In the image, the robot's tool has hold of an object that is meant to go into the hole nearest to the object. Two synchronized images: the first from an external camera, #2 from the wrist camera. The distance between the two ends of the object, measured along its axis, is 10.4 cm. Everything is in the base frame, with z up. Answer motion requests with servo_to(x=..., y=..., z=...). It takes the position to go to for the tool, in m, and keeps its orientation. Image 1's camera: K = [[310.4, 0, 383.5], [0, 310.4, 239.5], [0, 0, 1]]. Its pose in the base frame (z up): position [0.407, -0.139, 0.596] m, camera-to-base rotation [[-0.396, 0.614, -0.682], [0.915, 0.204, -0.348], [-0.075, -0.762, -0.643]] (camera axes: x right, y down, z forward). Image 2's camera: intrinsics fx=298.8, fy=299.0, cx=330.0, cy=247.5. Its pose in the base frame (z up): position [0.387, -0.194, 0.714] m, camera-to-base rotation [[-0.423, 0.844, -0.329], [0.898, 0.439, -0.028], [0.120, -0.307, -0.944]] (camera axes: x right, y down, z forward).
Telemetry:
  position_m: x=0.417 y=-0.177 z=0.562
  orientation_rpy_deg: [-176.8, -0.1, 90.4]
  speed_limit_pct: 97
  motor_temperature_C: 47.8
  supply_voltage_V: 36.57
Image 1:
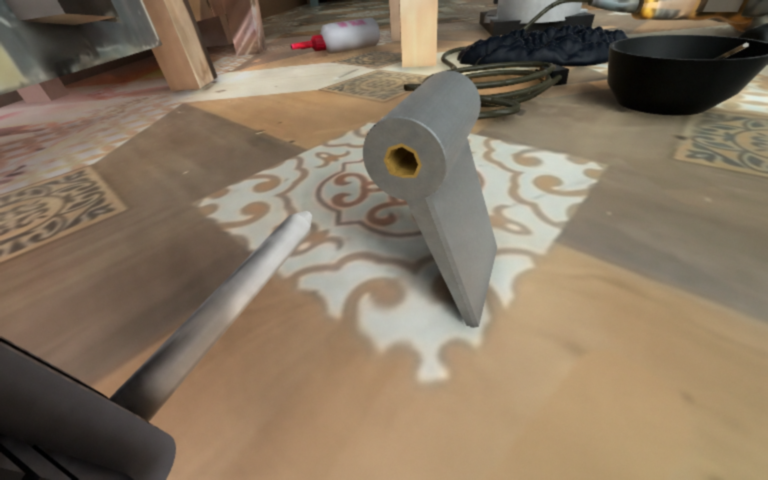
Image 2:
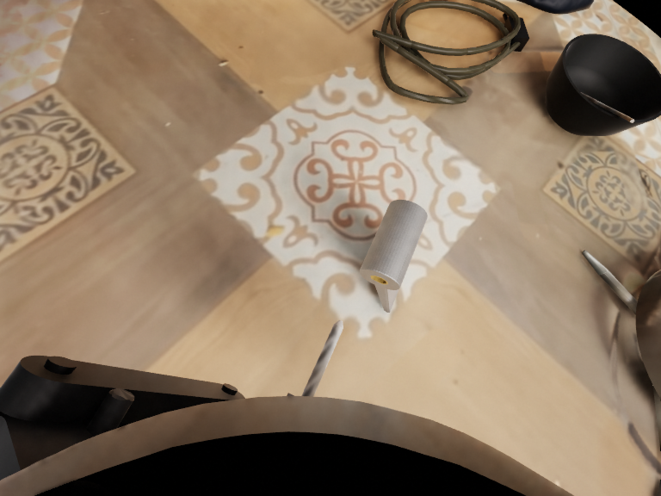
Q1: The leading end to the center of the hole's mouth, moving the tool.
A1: servo_to(x=0.388, y=-0.167, z=0.561)
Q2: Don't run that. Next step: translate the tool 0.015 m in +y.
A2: servo_to(x=0.417, y=-0.162, z=0.562)
